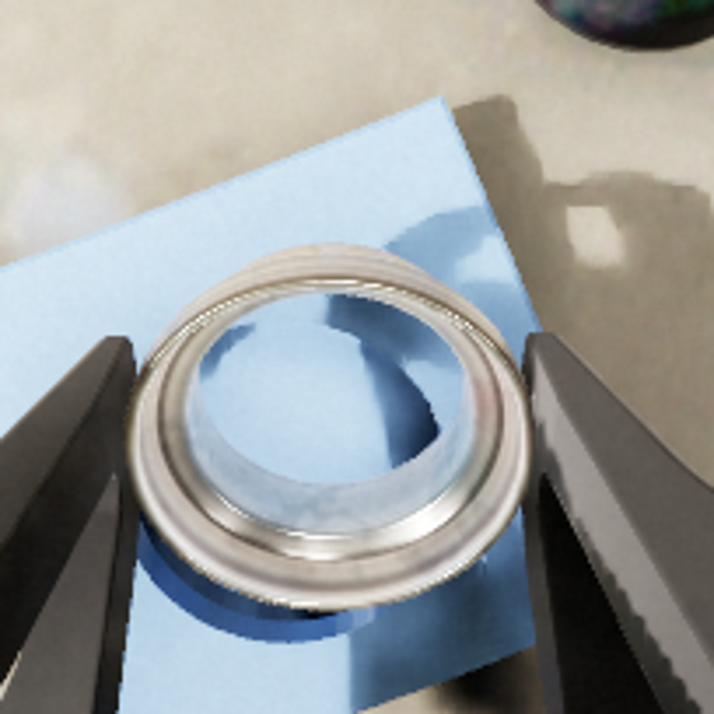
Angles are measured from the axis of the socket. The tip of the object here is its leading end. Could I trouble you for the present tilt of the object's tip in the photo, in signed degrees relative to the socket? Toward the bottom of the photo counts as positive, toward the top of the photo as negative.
-26°

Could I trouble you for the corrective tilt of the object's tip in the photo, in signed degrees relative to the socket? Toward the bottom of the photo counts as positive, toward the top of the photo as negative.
+26°

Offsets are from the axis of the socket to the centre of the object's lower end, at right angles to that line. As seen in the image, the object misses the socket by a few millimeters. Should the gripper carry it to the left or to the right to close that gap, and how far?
To the left, 6.8 mm

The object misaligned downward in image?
No
